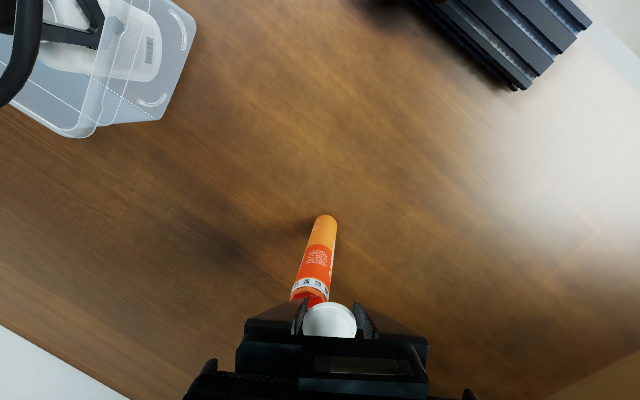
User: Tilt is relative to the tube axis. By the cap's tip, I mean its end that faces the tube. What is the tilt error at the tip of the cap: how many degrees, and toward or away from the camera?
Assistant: 3° away from the camera

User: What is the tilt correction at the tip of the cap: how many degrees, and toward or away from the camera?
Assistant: 3° toward the camera

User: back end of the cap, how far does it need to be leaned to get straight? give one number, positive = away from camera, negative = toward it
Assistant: +3°

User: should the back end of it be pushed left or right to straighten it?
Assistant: left

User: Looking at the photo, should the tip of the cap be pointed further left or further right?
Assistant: It should be pointed further right.

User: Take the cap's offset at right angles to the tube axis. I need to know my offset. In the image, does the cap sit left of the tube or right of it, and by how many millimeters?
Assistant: Right of it, 16.2 mm

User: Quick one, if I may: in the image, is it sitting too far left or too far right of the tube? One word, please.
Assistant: right
